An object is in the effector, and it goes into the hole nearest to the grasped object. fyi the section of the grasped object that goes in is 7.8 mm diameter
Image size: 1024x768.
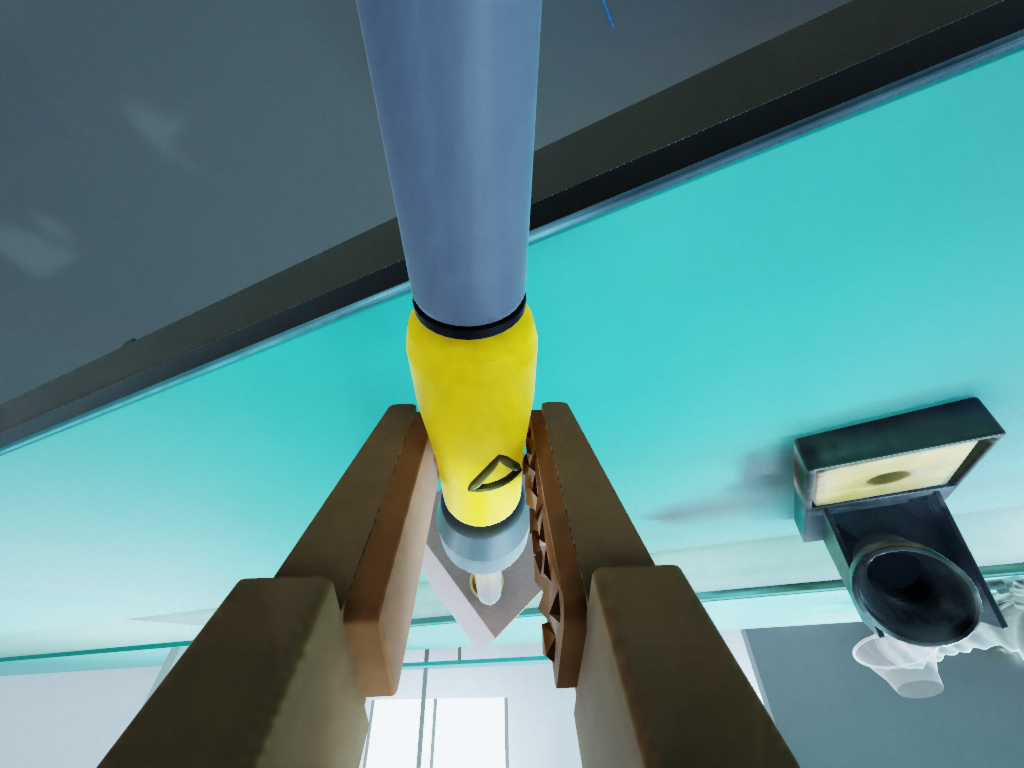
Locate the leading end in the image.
(490, 603)
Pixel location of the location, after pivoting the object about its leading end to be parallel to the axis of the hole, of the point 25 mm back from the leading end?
(502, 591)
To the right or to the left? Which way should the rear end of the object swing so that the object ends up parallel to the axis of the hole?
right
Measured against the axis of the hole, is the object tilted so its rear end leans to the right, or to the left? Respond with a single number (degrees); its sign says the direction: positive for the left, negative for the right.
10
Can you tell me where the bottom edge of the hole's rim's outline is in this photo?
(486, 597)
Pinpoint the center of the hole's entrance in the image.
(486, 581)
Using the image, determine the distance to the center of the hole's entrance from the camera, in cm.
16.5 cm
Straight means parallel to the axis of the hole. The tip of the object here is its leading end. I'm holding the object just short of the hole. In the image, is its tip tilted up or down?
Down
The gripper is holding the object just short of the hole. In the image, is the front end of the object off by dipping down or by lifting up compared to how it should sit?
down
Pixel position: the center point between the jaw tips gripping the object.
(480, 440)
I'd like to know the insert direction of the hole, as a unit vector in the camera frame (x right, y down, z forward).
[-0.20, 0.58, 0.79]
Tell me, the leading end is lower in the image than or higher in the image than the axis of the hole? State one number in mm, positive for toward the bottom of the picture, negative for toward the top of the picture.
7.4
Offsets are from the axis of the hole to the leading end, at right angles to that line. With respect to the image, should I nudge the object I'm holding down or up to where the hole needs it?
up
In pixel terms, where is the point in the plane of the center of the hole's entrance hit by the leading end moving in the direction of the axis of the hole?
(489, 603)
